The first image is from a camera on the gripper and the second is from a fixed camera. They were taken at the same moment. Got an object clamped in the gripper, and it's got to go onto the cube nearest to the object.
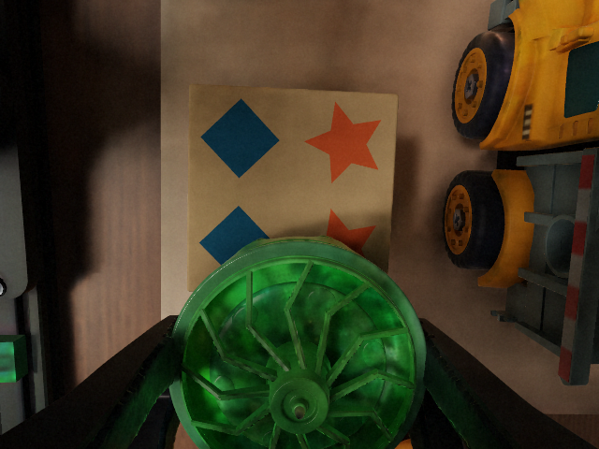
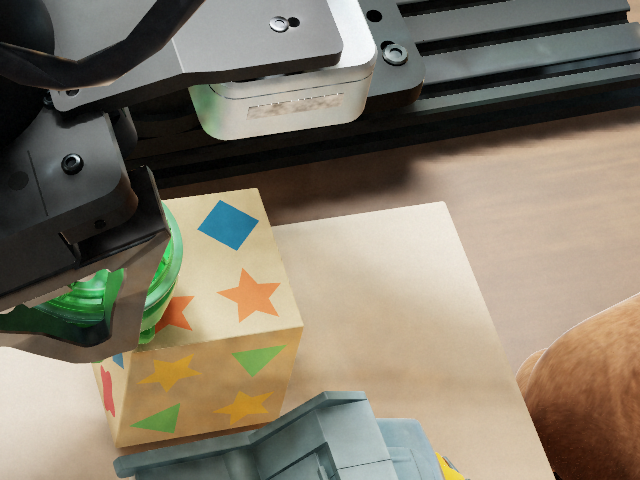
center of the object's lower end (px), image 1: (297, 331)
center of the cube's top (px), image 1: (291, 194)
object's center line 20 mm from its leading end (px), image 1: (298, 368)
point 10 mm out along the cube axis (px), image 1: (292, 195)
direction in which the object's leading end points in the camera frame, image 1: [-0.02, -0.12, 0.99]
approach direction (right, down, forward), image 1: [-0.04, -0.11, 0.99]
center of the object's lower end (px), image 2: (82, 290)
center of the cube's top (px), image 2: (197, 266)
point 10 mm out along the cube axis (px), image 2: (201, 244)
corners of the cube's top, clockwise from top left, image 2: (89, 208), (258, 184), (306, 325), (132, 352)
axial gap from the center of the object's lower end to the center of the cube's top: 0.5 mm
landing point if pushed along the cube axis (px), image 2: (82, 291)
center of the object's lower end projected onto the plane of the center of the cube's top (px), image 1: (297, 330)

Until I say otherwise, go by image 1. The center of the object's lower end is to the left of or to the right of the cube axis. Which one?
right

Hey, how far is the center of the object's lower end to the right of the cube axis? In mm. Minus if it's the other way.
1.3

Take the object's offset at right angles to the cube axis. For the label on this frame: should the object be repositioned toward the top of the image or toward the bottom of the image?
Top

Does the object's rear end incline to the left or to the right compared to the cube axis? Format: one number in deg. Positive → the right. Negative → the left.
-1.1

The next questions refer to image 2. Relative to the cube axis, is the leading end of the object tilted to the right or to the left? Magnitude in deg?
right, 0.9°
